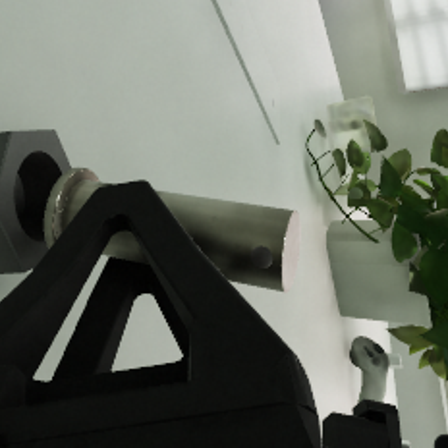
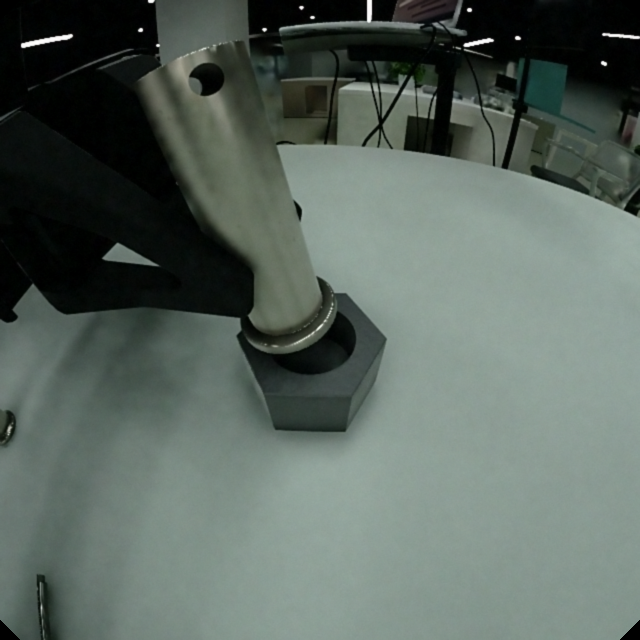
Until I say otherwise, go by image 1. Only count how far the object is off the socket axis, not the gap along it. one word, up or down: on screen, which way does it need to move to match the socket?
up
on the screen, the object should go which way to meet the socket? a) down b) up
b
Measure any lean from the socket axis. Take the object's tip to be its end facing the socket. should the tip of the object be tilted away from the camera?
no
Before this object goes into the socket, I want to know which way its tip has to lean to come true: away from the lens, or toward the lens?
Toward the lens
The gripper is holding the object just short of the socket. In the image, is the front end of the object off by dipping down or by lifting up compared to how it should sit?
up
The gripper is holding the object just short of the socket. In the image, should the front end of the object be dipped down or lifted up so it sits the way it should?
down
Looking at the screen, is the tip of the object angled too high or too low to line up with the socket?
Too high
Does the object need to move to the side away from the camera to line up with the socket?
Yes
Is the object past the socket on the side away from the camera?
No
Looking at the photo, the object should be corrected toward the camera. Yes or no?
No
